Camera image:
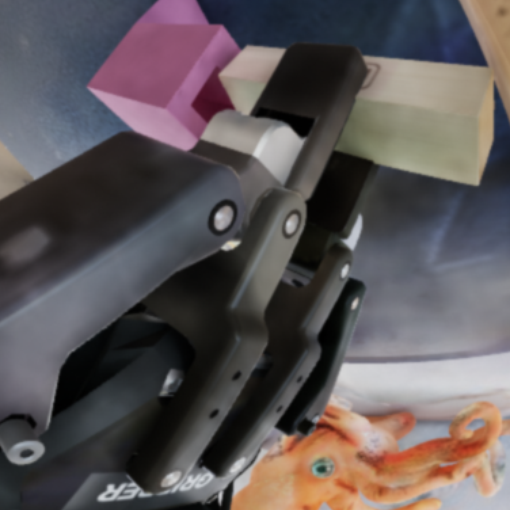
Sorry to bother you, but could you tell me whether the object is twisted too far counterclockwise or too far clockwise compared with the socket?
Clockwise
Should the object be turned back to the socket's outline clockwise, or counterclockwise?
counterclockwise
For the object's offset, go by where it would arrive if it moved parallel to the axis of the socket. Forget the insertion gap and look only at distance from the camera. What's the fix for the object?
Move it toward the camera.
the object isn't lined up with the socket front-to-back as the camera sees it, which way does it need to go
forward, toward the camera
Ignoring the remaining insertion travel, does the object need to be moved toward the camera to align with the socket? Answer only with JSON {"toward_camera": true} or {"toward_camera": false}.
{"toward_camera": true}
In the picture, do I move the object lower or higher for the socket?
Move it lower in the picture.
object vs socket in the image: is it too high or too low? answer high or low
high
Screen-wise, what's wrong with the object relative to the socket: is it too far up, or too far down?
It's too far up on the screen.
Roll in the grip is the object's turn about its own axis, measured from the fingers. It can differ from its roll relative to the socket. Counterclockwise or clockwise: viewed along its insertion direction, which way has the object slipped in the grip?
It has slipped clockwise in the grip.
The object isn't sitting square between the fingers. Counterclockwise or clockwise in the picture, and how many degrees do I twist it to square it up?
Counterclockwise, 12°
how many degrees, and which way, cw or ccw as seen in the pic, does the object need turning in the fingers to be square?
12° ccw
